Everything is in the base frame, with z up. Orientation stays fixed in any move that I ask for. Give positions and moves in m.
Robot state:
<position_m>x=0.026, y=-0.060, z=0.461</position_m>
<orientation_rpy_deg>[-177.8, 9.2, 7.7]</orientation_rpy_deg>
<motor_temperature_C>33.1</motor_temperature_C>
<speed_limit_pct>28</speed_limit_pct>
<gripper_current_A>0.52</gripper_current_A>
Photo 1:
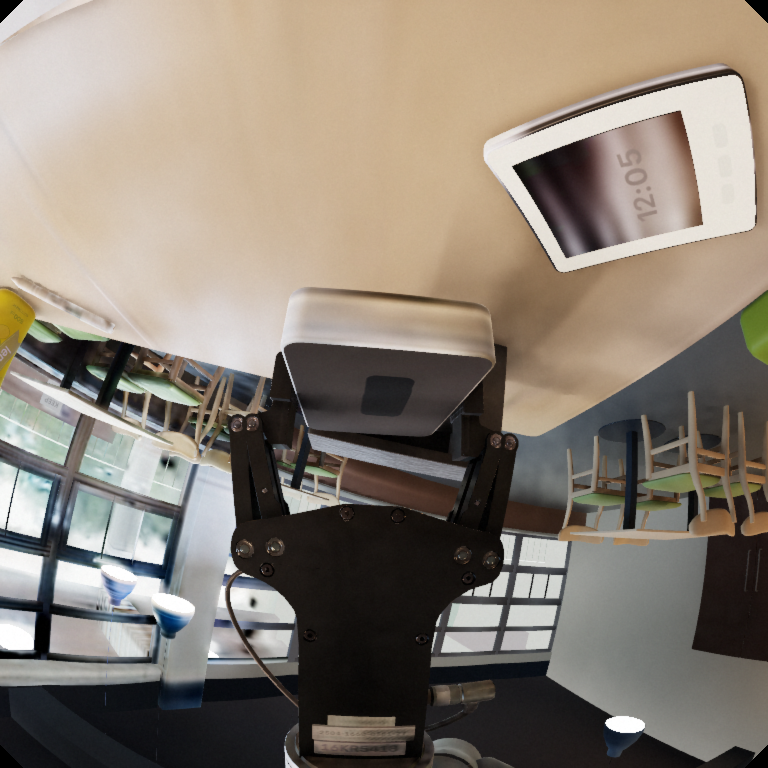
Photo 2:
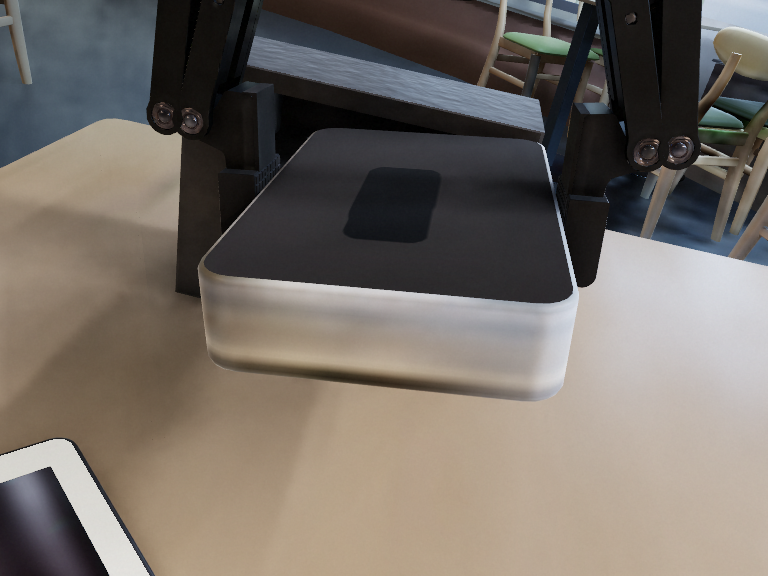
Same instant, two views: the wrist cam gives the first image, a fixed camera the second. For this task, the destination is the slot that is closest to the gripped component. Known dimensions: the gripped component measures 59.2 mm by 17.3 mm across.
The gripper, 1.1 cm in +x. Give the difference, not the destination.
x=0.011, y=0.000, z=0.000
